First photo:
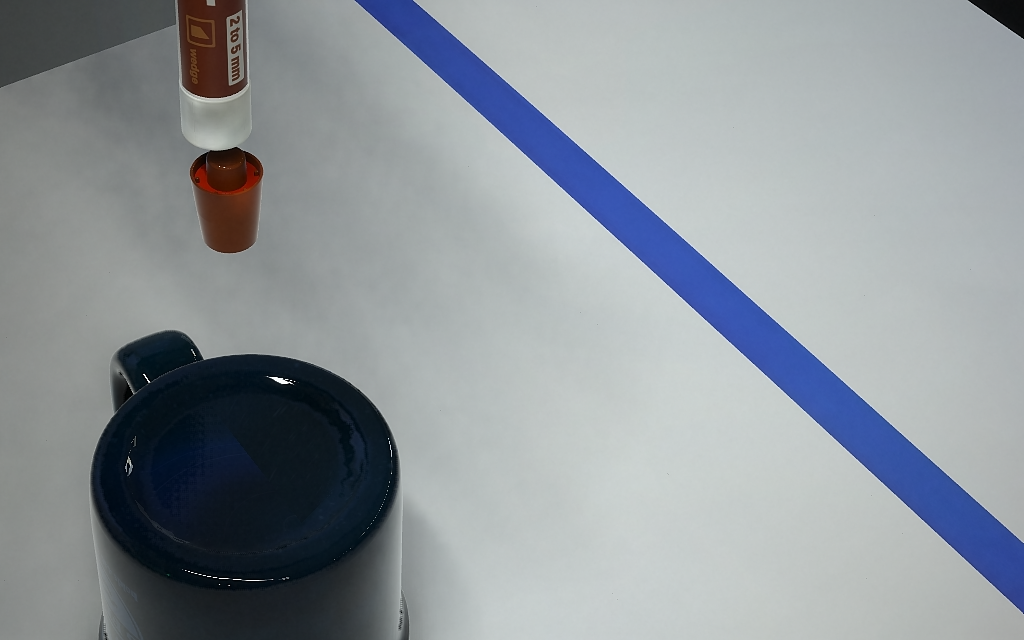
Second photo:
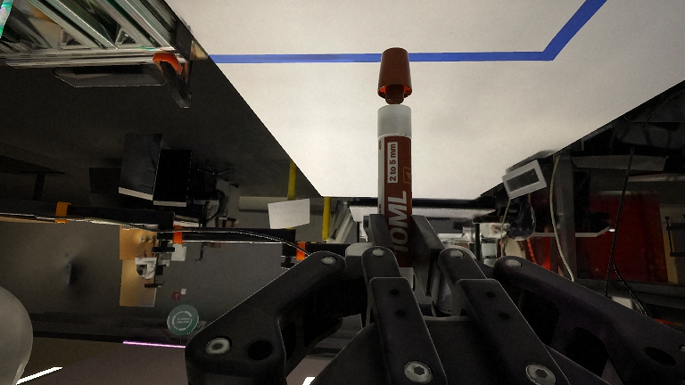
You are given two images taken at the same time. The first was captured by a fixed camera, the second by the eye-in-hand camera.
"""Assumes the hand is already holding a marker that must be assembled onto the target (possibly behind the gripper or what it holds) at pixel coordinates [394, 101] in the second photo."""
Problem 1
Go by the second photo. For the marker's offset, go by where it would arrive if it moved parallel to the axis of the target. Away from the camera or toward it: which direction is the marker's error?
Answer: Toward the camera.
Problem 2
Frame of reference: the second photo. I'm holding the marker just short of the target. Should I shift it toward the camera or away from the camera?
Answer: I should shift it away from the camera.
